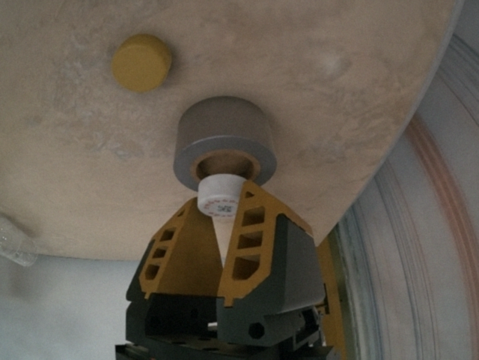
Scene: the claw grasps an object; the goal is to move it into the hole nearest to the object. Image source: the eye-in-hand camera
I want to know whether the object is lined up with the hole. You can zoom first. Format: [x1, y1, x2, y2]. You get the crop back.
[160, 120, 270, 230]
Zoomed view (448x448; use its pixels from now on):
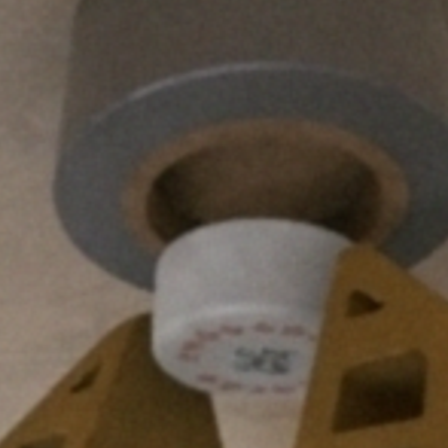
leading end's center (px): (265, 277)
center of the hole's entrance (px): (265, 210)
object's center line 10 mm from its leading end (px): (263, 341)
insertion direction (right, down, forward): [-0.07, -0.85, 0.52]
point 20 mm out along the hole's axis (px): (271, 337)
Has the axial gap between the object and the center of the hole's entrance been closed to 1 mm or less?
no
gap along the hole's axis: 9 mm
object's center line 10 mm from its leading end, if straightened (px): (269, 341)
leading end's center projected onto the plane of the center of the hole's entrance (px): (263, 224)
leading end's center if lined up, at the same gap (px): (267, 264)
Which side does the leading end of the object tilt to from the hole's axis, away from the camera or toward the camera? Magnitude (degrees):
0 deg
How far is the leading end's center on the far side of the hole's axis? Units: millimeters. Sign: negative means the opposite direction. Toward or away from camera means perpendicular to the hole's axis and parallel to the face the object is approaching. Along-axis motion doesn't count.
4
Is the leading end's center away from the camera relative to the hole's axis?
yes
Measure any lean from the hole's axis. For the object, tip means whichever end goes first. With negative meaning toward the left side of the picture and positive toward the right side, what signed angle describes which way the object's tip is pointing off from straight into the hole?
+4°
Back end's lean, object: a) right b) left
b
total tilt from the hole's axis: 4 deg
